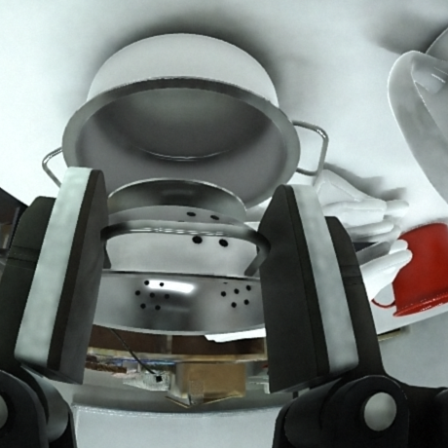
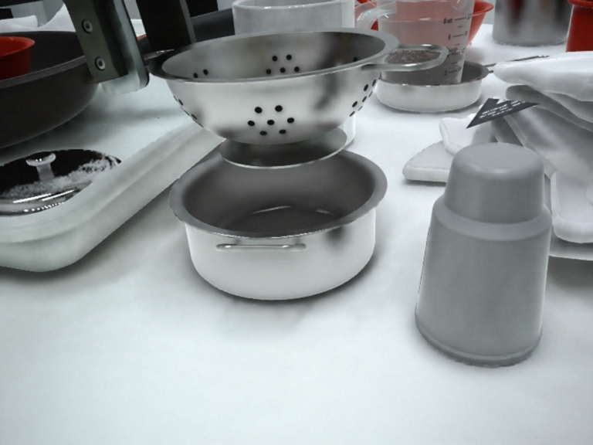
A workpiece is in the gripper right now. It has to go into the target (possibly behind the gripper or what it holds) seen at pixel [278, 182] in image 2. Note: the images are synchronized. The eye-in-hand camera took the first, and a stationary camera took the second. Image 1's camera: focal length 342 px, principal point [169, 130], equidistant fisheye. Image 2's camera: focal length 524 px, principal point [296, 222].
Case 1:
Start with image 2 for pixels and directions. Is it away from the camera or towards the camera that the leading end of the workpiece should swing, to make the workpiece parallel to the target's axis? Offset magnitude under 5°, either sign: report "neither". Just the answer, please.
neither
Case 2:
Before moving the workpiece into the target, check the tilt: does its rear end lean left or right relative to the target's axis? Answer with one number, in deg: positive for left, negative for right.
1
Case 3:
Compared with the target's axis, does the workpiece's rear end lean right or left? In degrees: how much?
1° left
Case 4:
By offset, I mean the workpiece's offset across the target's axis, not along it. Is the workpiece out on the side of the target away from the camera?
No
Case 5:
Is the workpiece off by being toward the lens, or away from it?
Toward the lens, 3.0 mm.
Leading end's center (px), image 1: [174, 216]
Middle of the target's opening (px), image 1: [180, 168]
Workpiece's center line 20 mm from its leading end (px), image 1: [172, 263]
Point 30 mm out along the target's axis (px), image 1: [177, 235]
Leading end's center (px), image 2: [283, 143]
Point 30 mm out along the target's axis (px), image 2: [272, 120]
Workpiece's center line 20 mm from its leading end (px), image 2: [278, 98]
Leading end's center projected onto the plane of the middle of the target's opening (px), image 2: [286, 184]
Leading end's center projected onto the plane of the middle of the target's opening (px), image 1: [176, 174]
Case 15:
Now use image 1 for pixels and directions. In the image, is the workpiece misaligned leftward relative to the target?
Yes
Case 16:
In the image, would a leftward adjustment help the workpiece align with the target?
No
